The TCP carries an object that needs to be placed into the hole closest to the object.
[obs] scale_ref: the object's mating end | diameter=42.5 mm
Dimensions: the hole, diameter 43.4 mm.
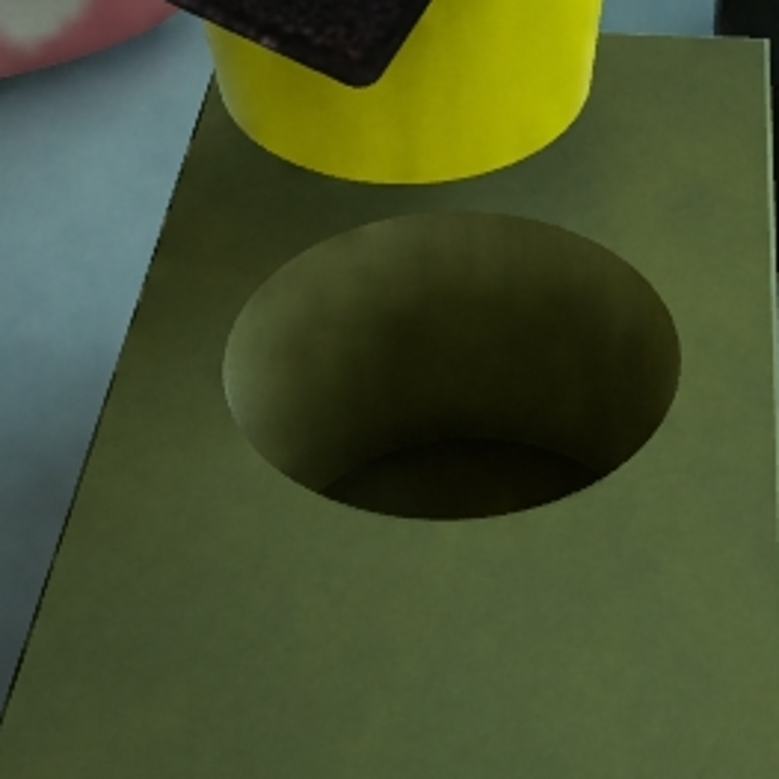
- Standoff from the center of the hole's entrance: 13 mm
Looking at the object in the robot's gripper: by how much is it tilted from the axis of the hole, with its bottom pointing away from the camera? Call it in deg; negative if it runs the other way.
0
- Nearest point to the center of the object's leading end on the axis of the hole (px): (446, 242)
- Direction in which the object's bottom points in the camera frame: [-0.04, 0.64, 0.76]
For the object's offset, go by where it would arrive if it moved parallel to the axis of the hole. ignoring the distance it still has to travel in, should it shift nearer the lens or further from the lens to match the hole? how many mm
nearer the lens, 27 mm
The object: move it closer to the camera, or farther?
Closer
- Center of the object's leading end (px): (406, 72)
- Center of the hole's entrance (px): (453, 352)
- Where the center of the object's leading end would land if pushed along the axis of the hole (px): (415, 182)
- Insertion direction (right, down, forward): [-0.02, 0.65, 0.76]
